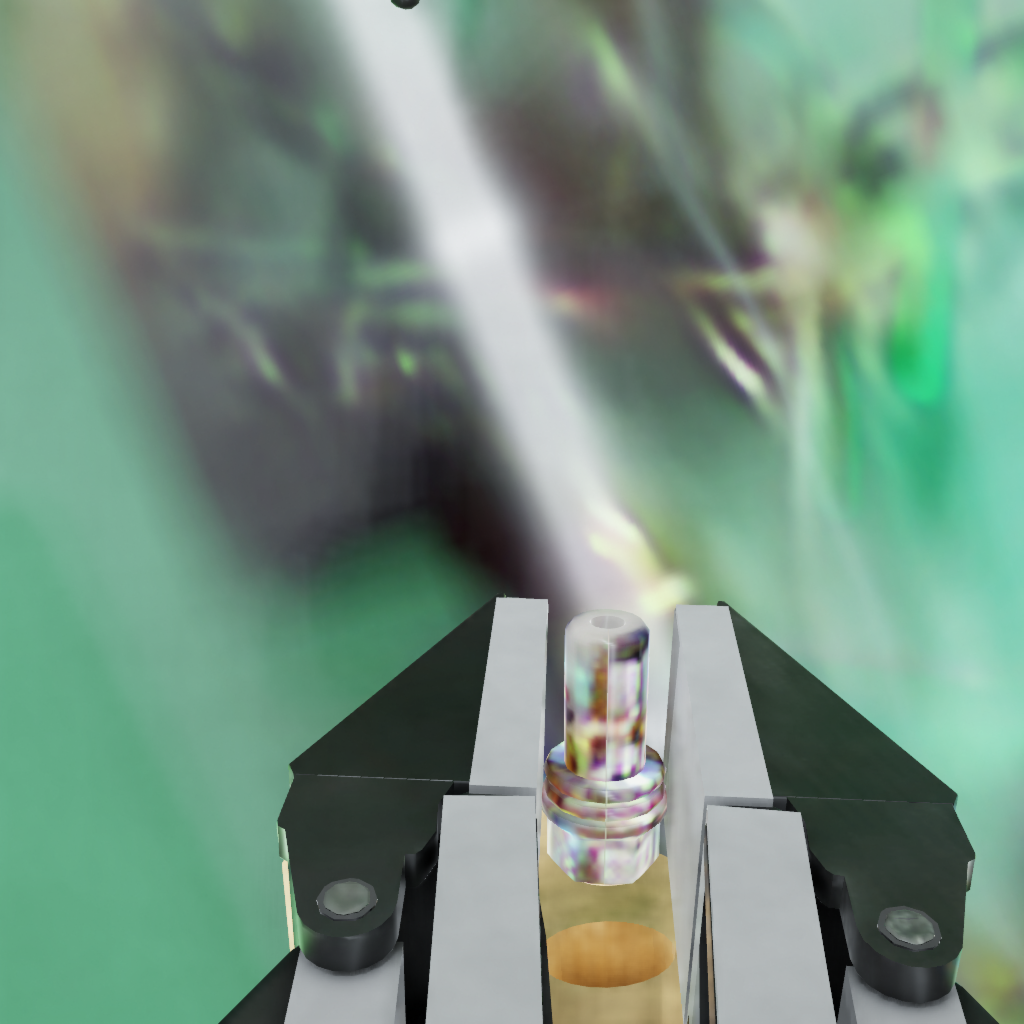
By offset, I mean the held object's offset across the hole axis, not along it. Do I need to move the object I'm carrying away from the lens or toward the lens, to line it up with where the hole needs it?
I need to move it toward the lens.
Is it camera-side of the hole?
No.
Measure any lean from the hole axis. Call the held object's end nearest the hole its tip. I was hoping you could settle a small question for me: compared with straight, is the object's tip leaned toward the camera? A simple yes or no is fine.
No
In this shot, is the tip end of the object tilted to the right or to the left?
It's tilted to the left.
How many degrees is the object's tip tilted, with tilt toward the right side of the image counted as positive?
-4°
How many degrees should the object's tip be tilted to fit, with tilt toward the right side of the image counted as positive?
4°
